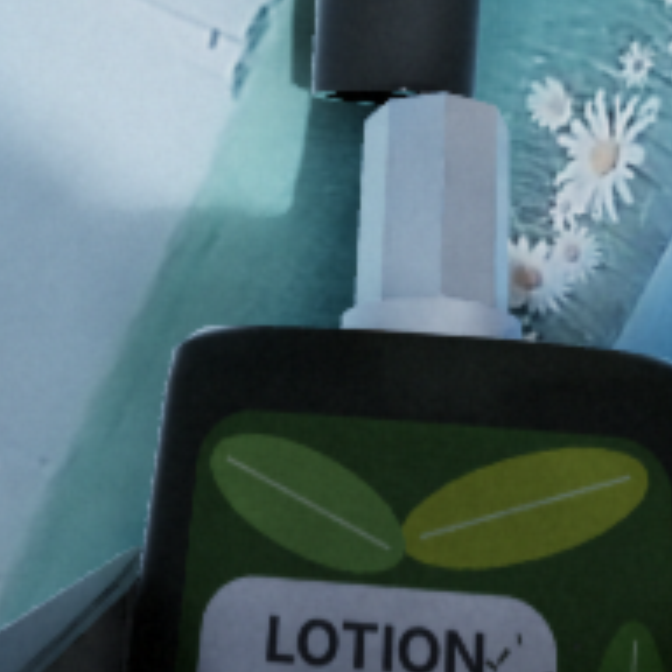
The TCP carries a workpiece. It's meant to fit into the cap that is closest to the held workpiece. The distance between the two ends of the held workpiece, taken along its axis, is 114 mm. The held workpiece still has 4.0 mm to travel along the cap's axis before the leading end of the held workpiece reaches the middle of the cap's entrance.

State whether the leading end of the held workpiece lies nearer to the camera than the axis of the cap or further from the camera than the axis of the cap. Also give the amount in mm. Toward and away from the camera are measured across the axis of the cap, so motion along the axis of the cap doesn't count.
Unclear from this view: probably between 31.0 mm nearer and 9.0 mm nearer. I'd look again from closer, or from another side.
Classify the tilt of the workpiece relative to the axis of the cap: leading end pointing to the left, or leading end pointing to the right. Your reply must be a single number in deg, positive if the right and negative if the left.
-1
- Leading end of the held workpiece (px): (436, 125)
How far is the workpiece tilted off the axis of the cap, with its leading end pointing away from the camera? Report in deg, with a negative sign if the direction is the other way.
22
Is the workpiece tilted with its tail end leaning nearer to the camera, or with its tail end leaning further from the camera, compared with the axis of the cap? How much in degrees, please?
Nearer, 22°
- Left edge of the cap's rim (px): (322, 95)
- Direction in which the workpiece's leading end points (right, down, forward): [0.08, -0.94, 0.33]
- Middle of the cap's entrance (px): (392, 98)
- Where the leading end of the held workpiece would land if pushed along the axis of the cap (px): (438, 90)
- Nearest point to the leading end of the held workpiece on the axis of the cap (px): (390, 130)
